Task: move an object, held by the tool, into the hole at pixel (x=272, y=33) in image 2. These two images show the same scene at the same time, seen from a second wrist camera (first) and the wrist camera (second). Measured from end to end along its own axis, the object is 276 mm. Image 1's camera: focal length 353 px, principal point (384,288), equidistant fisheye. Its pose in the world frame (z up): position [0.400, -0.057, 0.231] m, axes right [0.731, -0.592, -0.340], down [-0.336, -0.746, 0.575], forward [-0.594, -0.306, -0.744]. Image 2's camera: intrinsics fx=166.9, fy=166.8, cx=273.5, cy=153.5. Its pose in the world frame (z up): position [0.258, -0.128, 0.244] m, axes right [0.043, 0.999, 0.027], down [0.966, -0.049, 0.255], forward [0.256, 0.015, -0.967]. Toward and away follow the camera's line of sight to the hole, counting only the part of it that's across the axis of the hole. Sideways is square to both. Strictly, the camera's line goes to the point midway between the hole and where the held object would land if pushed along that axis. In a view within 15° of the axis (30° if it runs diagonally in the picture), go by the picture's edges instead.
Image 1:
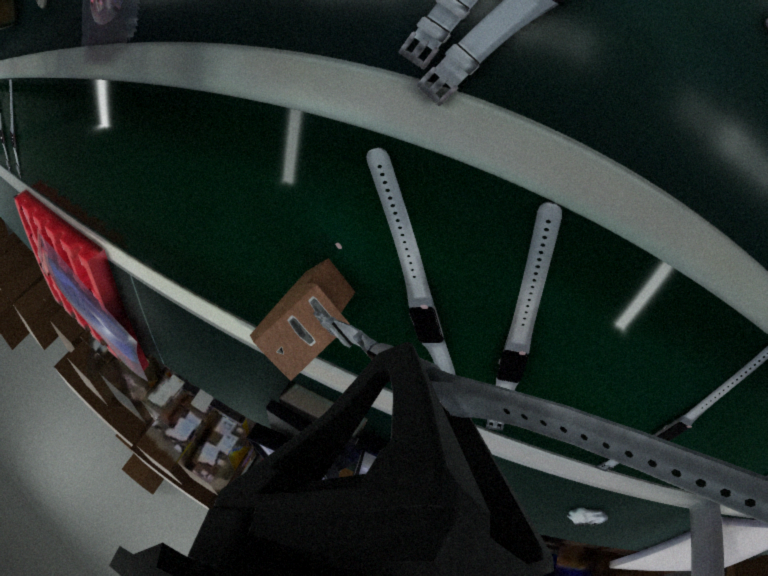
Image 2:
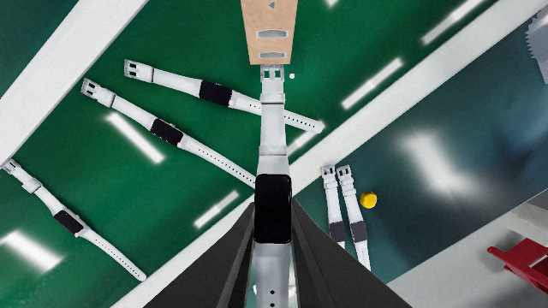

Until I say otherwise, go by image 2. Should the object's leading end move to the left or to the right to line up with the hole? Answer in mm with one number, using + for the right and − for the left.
1.1

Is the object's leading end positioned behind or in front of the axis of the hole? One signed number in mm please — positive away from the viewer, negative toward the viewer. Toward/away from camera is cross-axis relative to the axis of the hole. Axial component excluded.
13.6

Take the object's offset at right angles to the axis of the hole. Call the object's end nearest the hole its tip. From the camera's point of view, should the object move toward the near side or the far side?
Toward the near side.

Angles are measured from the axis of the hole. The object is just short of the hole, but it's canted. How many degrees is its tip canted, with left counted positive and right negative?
-2°

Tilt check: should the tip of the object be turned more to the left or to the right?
left

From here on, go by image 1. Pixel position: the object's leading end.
(322,323)

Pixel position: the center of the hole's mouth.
(301,331)

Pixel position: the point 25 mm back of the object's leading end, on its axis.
(334,329)

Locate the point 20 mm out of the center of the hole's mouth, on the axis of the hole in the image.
(308,336)

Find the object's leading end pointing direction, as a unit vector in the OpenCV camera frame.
[-0.46, -0.07, 0.88]

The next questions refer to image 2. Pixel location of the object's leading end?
(272,64)

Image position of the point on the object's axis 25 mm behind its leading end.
(271,88)

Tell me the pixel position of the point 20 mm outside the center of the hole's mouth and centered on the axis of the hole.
(272,51)

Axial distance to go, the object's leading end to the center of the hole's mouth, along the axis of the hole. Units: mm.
18.9 mm

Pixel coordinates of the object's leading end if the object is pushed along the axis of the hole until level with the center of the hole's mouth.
(271,48)

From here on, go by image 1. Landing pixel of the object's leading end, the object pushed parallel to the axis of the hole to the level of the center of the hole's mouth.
(315,319)
